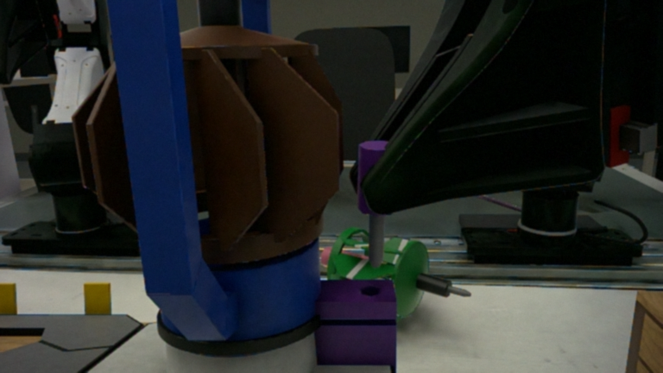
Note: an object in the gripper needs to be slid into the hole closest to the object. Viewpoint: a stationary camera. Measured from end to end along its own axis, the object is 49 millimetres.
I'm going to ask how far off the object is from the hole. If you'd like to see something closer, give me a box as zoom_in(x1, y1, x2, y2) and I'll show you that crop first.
zoom_in(300, 200, 440, 340)
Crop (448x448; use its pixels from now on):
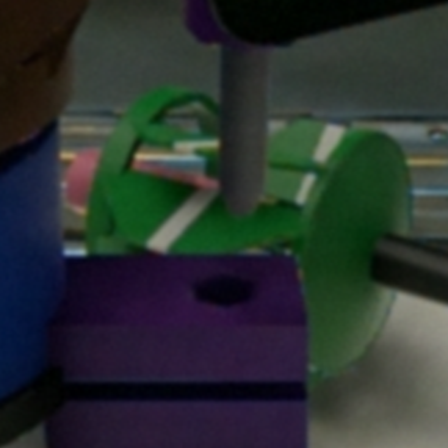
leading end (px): [241, 211]
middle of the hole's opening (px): [223, 287]
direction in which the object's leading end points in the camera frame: [0.00, 0.95, 0.31]
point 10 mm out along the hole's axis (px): [222, 214]
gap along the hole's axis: 11.1 mm
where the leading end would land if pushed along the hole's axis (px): [241, 293]
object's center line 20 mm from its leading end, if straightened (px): [240, 57]

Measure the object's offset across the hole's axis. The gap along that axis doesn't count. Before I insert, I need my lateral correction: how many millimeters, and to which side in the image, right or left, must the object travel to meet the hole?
2.2 mm, left

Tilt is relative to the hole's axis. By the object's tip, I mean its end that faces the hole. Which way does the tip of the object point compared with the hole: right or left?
Left

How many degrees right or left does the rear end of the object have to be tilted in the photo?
2° left.

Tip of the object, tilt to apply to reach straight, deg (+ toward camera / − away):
3°
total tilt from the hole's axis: 4°
